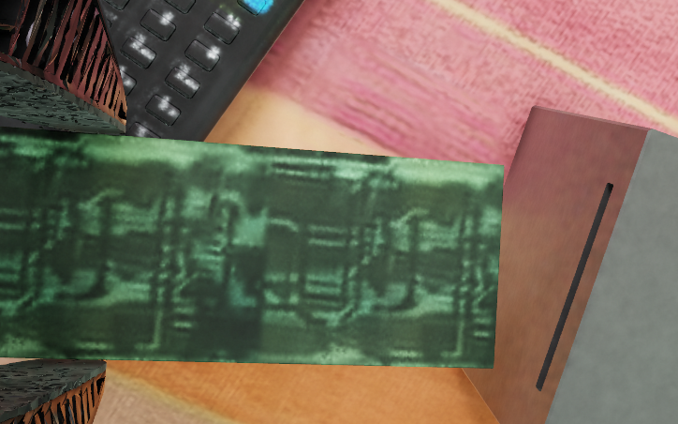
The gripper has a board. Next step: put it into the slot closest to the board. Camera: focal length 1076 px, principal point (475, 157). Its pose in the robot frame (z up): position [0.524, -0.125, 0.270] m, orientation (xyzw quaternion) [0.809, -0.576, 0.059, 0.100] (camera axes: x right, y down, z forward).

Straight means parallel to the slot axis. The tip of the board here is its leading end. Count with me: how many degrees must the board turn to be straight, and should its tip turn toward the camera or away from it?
1.8 degrees, toward the camera.
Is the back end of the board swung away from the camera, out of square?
No
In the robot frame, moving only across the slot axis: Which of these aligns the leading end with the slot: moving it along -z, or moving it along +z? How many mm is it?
6 mm +z
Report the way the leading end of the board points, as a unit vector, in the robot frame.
[0.24, -0.97, -0.06]
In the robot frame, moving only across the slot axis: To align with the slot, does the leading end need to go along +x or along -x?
+x
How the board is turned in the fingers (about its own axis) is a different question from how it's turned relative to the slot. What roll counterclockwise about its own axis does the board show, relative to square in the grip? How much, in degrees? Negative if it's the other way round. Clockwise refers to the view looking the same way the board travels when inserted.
-0.4
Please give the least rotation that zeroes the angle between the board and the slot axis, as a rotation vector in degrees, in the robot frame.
[-3, 0, -14]
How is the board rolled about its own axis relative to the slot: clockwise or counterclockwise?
counterclockwise
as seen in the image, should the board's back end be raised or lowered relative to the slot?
it should be raised.
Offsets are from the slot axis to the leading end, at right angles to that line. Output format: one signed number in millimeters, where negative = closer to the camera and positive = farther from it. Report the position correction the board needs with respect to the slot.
-6
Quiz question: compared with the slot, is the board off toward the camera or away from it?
Away from it
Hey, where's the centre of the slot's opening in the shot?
(574, 286)
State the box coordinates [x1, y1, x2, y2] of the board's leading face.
[492, 164, 504, 368]
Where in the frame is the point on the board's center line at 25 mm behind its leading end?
(375, 260)
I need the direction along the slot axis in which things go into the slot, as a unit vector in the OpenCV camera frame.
[0.92, 0.32, 0.23]
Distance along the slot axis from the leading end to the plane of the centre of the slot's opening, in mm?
14 mm
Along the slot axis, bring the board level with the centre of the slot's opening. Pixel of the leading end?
(562, 286)
